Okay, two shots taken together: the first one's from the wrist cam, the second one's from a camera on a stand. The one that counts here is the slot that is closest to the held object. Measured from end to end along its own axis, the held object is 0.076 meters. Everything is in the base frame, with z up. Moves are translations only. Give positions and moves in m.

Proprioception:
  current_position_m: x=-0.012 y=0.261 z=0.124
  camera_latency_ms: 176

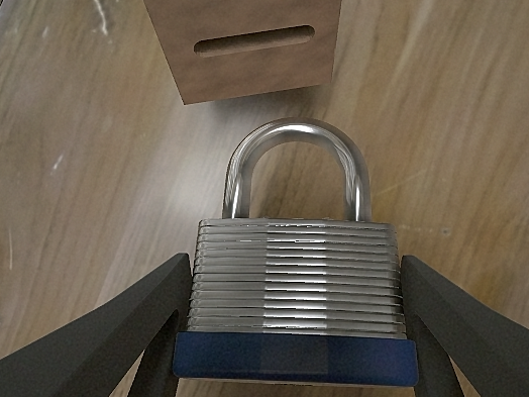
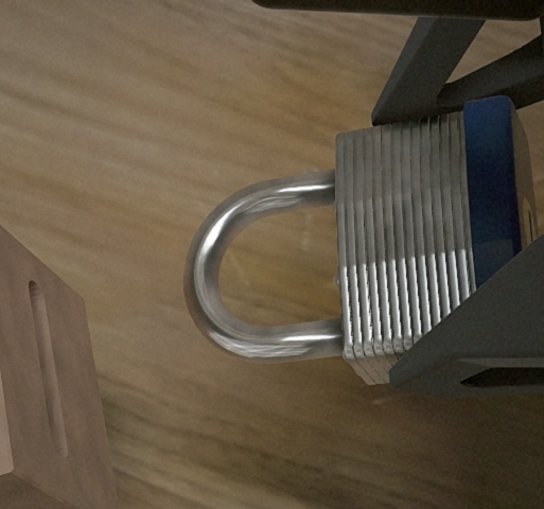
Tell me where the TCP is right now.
x=-0.012 y=0.261 z=0.124
